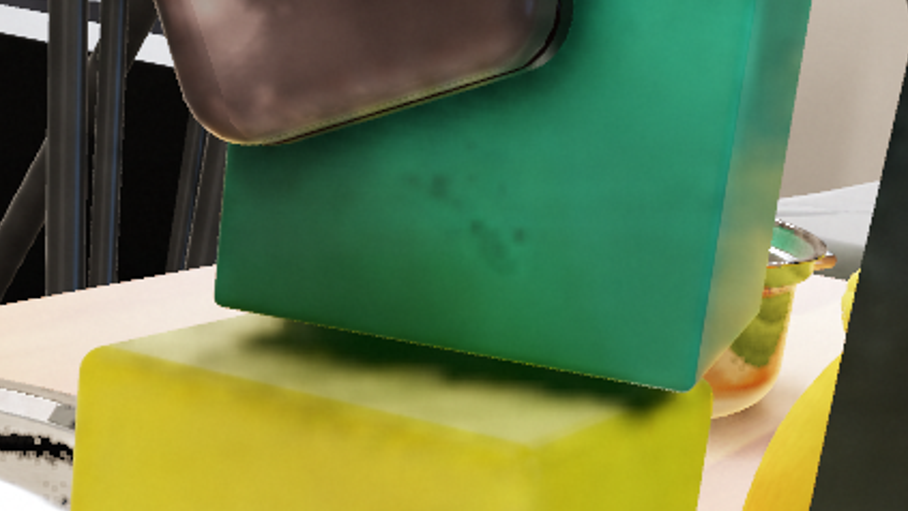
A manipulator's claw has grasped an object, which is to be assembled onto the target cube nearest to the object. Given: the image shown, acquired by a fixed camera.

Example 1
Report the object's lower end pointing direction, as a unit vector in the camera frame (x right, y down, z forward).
[-0.14, 0.95, 0.30]
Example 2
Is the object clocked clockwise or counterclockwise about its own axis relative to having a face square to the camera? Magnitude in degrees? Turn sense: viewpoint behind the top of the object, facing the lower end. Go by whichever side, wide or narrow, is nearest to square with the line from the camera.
clockwise, 12.8°
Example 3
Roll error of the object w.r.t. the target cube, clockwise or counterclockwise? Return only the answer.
counterclockwise
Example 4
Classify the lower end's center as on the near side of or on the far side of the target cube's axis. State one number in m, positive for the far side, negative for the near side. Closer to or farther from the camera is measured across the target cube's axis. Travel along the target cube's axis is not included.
0.0089
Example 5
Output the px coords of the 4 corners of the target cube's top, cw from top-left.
(72, 337), (327, 284), (725, 375), (537, 454)
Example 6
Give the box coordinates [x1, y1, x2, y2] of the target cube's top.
[72, 284, 725, 454]
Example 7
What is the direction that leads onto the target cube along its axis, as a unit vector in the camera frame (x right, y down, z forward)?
[-0.14, 0.94, 0.30]
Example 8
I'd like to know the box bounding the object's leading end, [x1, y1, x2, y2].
[208, 246, 759, 396]
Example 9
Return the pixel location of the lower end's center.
(506, 312)
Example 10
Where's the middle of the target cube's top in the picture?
(417, 357)
